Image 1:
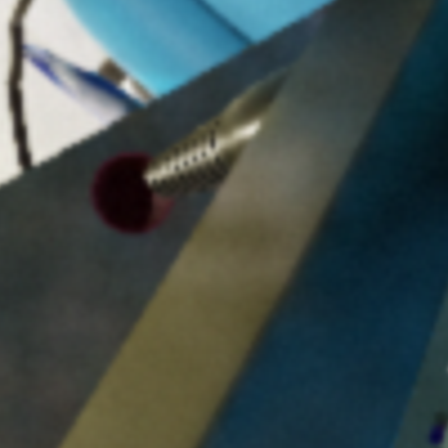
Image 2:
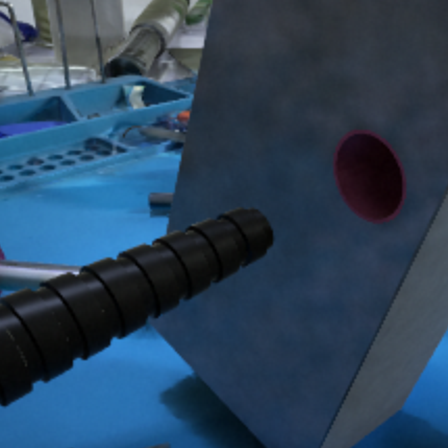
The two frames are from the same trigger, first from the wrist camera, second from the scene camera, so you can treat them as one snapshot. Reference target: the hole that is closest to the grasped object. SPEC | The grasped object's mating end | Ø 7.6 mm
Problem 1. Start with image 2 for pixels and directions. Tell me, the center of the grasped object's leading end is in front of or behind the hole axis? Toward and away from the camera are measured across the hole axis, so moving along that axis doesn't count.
behind
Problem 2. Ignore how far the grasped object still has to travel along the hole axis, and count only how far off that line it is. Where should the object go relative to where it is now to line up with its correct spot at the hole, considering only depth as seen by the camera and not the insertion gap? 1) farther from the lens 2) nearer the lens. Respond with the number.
2
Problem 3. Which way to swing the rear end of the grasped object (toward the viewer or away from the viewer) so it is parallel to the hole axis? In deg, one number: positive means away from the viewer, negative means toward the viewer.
-7
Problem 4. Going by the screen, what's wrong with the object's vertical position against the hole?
It's low
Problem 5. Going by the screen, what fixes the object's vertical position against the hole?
Bring it higher
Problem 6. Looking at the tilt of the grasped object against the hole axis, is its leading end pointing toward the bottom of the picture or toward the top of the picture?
up
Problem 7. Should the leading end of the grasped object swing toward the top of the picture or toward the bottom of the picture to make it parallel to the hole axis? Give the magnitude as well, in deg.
3 deg down
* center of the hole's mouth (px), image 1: [132, 193]
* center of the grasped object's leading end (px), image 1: [164, 177]
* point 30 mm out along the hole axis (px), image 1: [170, 175]
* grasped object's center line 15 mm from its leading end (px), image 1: [199, 163]
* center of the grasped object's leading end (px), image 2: [260, 227]
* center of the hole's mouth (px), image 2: [368, 177]
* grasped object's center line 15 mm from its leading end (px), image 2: [146, 282]
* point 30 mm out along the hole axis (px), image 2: [182, 249]
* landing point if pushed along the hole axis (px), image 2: [364, 186]
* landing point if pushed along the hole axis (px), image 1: [141, 188]
